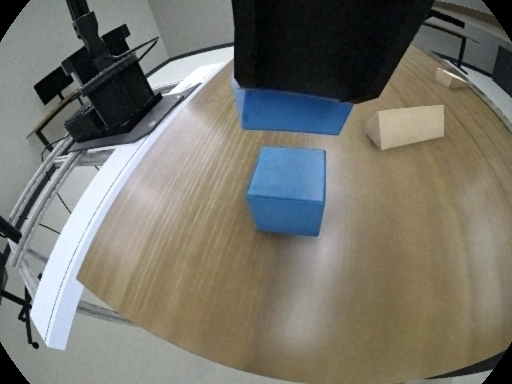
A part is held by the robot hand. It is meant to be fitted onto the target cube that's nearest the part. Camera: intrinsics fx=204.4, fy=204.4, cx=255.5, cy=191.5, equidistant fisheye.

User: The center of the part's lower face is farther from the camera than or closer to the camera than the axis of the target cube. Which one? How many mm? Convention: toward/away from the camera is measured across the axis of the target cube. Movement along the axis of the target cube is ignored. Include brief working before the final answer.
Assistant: Leading end at [280, 104], target cube at [288, 169]
Gap along the axis ≈ 30.6 mm
Pushed straight on, it lands at [288, 172]
Its miss has a component of 2.8 px closer to the camera
Scale that way ≈ 1.81 px/mm
Offset = 2.8 / 1.81 = 1.5 mm
Answer: 1.5 mm closer
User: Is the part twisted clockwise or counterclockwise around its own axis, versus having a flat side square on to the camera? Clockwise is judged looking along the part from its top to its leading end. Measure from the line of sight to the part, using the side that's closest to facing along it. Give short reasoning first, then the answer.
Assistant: Across its leading end, its midline runs from [234, 102] to [320, 109]
Square to the camera, that would run from [236, 94] to [324, 117]
So it's rolled about 22° counterclockwise
Answer: Counterclockwise
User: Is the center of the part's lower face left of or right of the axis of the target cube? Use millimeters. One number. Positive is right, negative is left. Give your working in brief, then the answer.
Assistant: Leading end at [280, 104], target cube at [288, 169]
Gap along the axis ≈ 30.6 mm
Pushed straight on, it lands at [288, 172]
Its miss has a component of 0.9 px left
Scale that way ≈ 2.47 px/mm
Offset = 0.9 / 2.47 = 0.4 mm
Answer: -0.4
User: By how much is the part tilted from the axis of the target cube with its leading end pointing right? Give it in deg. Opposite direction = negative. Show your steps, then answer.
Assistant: Leading end at [280, 104]
10 mm back along its center line: [288, 75]
If it were straight, that would be at [276, 74]
The difference has a component of 11.9 px right
At about 3.62 px/mm, that's 11.9 / 3.62 = 3.3 mm
Its top leans asin(3.3 / 10) = 19° that way, so its leading end points left
Answer: -19
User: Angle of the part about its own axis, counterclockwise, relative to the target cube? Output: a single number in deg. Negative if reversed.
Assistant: 23
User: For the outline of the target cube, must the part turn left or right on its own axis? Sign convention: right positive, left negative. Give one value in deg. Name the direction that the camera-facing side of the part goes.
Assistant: -23
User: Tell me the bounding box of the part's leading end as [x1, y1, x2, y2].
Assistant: [231, 82, 339, 137]
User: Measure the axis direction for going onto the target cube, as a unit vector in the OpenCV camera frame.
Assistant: [0.18, 0.60, 0.78]
